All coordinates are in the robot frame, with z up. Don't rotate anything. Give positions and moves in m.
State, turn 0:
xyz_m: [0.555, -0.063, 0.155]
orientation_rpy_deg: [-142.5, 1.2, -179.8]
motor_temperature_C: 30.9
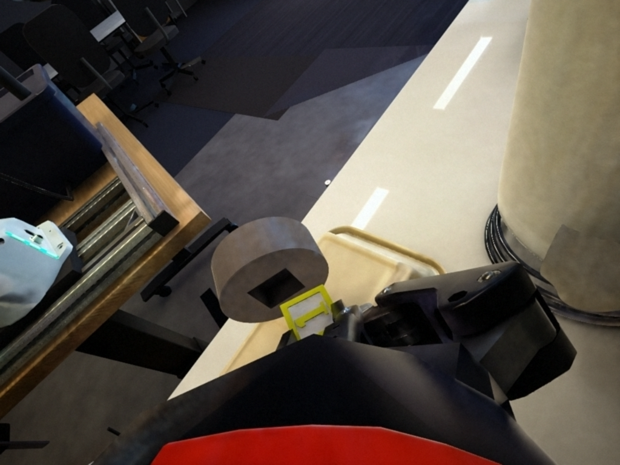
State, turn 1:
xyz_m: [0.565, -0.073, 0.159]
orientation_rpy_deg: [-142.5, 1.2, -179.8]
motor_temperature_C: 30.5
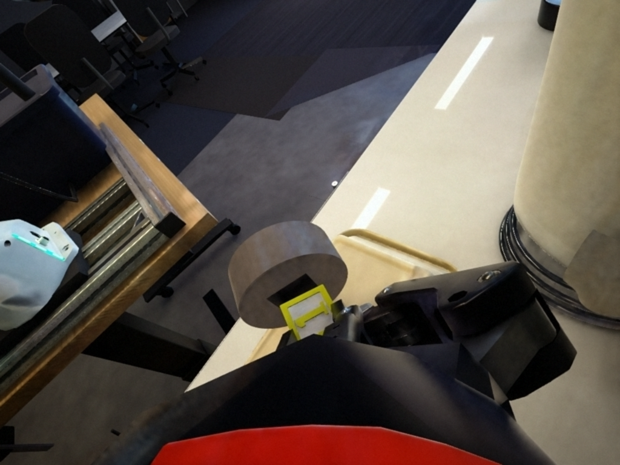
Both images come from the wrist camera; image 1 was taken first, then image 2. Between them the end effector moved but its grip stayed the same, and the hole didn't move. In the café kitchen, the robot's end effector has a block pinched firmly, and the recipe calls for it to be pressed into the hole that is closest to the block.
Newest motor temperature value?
30.5 C

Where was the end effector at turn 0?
[0.555, -0.063, 0.155]
